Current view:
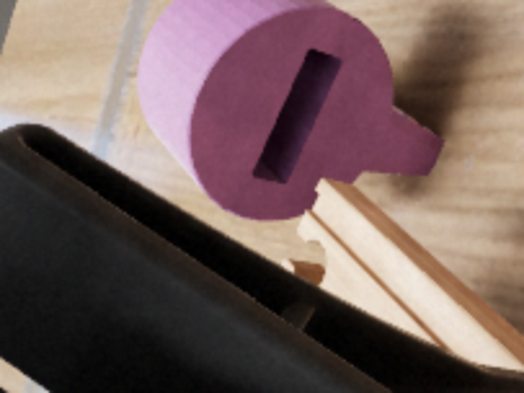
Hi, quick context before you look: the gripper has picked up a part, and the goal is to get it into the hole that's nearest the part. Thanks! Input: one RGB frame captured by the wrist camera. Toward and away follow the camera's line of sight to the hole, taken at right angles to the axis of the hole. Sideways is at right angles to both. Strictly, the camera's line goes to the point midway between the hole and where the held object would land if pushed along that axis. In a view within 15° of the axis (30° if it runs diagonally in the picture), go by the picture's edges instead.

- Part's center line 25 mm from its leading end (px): [354, 298]
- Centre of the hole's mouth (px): [297, 117]
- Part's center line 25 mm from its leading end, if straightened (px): [354, 296]
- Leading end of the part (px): [306, 245]
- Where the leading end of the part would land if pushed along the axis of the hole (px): [266, 203]
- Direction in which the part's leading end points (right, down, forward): [-0.54, -0.30, 0.78]
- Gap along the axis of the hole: 24.8 mm
